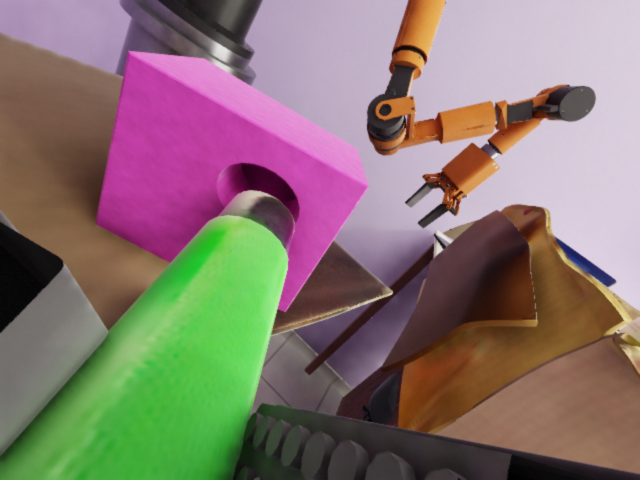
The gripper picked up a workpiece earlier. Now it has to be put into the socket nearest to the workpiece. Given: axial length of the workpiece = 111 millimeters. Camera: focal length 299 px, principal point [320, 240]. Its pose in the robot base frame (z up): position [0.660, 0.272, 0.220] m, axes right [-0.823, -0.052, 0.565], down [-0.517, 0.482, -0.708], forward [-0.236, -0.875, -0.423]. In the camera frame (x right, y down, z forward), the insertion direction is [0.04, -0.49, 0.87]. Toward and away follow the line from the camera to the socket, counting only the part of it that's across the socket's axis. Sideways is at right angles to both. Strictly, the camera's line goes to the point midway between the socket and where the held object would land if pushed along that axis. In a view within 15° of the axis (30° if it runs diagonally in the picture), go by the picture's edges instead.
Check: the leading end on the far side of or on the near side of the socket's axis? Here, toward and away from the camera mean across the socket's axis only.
far side
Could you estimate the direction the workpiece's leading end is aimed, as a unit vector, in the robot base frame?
[0.00, -1.00, -0.01]
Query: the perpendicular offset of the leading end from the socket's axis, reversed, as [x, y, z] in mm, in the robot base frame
[3.6, 0.1, 2.3]
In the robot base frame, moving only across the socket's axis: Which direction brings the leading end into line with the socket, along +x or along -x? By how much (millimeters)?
3.6 mm +x
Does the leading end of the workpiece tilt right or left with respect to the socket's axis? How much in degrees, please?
1° right
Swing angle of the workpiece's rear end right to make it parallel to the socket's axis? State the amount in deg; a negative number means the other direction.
1
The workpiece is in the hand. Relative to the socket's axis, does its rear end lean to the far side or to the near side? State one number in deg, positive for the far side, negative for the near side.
-1
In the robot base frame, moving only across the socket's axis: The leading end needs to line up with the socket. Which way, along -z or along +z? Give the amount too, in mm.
2.3 mm +z
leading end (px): [265, 213]
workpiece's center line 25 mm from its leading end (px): [241, 259]
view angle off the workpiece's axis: 26°
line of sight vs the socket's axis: 26°
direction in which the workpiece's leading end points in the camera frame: [0.05, -0.47, 0.88]
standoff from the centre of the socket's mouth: 0.7 mm
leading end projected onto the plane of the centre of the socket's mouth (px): [265, 213]
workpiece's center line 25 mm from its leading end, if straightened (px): [242, 262]
